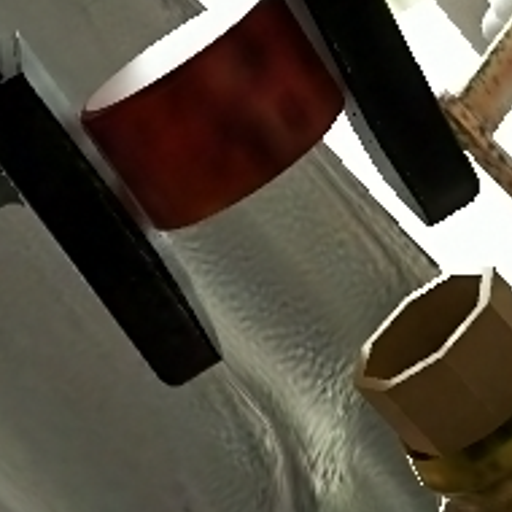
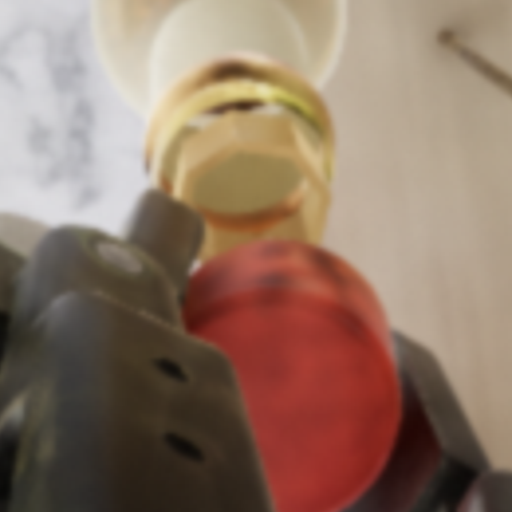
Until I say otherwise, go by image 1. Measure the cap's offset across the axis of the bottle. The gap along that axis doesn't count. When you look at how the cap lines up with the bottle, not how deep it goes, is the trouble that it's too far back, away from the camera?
Yes
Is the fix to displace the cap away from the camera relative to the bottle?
No
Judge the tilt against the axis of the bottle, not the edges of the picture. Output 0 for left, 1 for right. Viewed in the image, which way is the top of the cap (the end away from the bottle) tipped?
1
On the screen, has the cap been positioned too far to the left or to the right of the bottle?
It has been positioned too far to the left.
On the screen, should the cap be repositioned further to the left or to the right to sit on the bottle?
It should be repositioned further to the right.
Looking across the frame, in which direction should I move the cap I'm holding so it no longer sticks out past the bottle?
To the right.
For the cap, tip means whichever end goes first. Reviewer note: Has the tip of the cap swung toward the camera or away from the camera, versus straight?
The tip has swung 3° away from the camera.
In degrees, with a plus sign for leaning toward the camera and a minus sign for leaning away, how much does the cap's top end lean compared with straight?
+3°
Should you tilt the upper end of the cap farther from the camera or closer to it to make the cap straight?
farther
